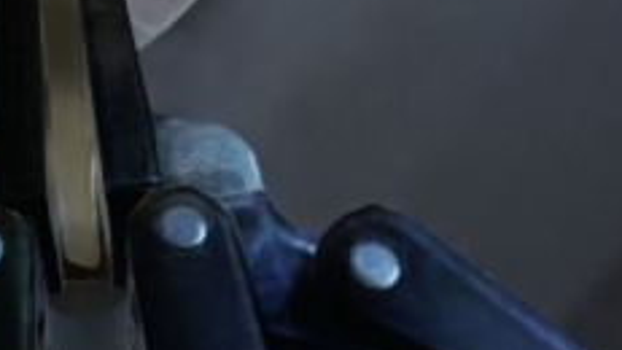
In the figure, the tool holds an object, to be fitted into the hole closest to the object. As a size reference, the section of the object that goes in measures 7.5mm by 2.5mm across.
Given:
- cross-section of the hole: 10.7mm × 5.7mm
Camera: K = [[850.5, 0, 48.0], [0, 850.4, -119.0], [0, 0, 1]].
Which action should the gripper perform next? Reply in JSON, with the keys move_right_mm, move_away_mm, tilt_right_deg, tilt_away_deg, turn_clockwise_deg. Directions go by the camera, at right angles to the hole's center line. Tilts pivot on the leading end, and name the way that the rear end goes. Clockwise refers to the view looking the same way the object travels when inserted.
{"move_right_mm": -0.1, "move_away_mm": -0.1, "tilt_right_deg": 1, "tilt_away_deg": 1, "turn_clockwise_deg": -19}
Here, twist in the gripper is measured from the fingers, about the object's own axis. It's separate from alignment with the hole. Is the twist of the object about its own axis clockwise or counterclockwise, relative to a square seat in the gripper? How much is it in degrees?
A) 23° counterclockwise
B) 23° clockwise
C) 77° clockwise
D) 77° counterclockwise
B
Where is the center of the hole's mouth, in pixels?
(82, 266)
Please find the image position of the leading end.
(82, 260)
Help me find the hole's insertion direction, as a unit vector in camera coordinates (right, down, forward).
[0.05, 0.82, 0.58]
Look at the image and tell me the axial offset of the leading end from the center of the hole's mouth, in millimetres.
2.1 mm
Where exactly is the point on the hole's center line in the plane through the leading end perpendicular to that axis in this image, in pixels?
(81, 260)
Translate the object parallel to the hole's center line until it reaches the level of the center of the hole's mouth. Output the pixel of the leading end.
(82, 265)
